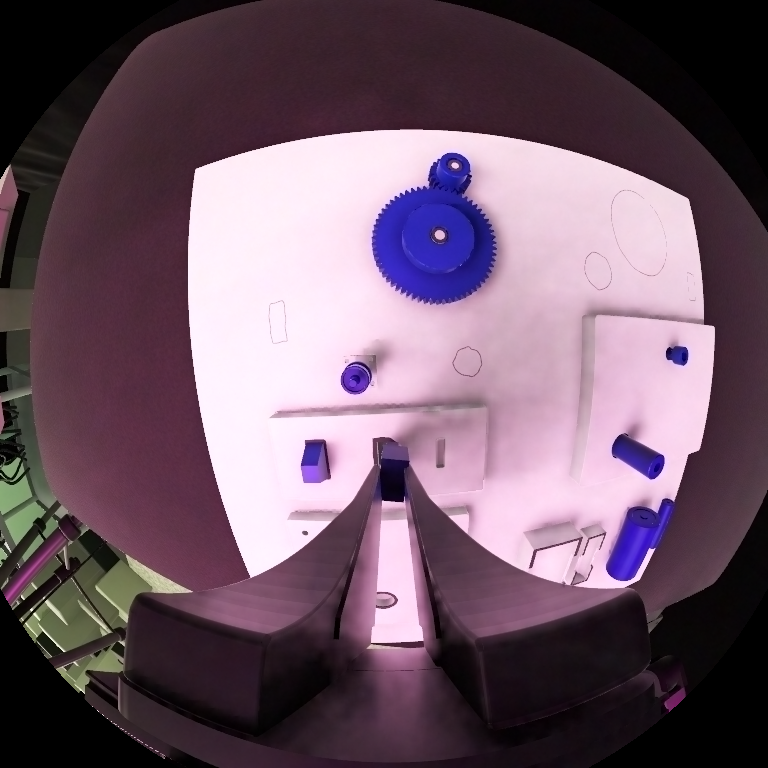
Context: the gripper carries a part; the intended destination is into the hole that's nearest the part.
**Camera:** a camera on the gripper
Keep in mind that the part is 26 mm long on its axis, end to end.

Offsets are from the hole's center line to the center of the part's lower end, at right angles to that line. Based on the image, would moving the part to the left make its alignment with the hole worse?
No
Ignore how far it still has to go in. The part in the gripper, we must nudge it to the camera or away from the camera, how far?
Away from the camera, 2.1 mm.
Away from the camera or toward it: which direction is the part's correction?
Away from the camera.
